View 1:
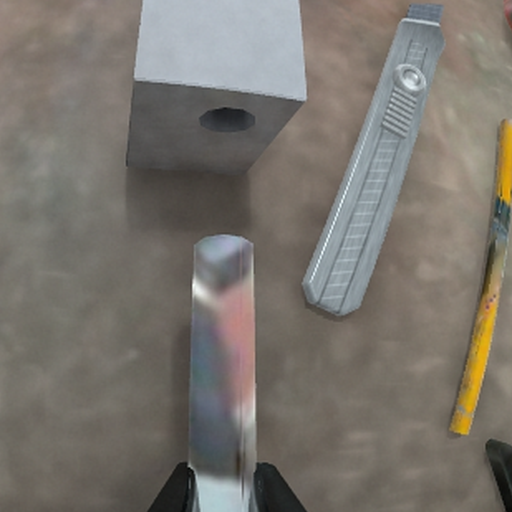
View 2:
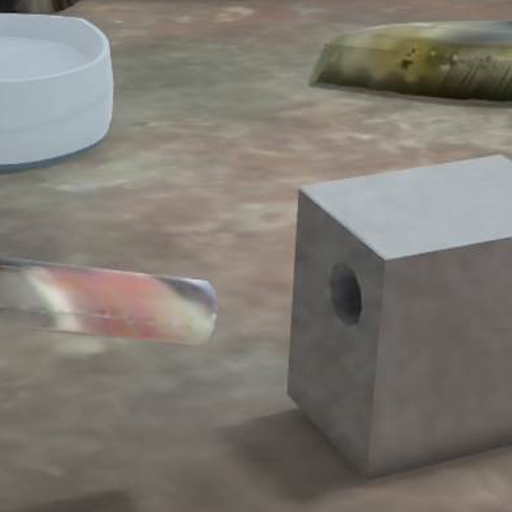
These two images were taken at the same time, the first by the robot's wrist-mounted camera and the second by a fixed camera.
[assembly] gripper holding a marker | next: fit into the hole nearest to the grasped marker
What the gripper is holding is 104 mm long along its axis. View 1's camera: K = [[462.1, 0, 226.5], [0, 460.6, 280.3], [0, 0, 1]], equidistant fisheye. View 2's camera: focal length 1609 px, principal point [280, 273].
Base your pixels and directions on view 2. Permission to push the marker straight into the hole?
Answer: Not yet. Tilt the marker's rear end 15 degrees toward the bottom of the picture and 5 degrees further from the camera, pivoting on its leading end. Move the marker 1.8 mm toward the bottom of the picture. Then push it straight in.

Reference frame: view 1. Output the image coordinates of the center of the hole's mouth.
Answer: [227, 120]

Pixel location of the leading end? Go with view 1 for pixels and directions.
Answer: [224, 248]

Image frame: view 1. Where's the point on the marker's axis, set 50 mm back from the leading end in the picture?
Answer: [222, 465]

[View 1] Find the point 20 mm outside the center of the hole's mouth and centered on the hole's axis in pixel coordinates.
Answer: [226, 192]

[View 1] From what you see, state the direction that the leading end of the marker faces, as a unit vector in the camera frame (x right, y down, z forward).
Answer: [0.00, -0.92, 0.39]

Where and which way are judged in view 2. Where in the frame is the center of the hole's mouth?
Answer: [345, 294]

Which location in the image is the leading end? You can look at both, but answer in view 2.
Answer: [202, 313]

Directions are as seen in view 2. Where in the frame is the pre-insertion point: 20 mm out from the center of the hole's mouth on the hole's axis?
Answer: [265, 309]

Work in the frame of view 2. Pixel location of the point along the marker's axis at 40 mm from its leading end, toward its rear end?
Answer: [25, 294]

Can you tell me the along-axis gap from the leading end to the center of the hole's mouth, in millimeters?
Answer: 34.7 mm

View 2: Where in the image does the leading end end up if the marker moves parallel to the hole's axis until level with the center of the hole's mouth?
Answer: [343, 286]

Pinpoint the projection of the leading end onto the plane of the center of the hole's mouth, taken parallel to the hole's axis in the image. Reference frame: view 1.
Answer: [225, 117]

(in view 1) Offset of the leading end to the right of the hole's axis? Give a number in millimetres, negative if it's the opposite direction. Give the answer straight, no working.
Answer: -0.5

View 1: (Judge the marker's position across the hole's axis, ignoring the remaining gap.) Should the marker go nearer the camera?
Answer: No
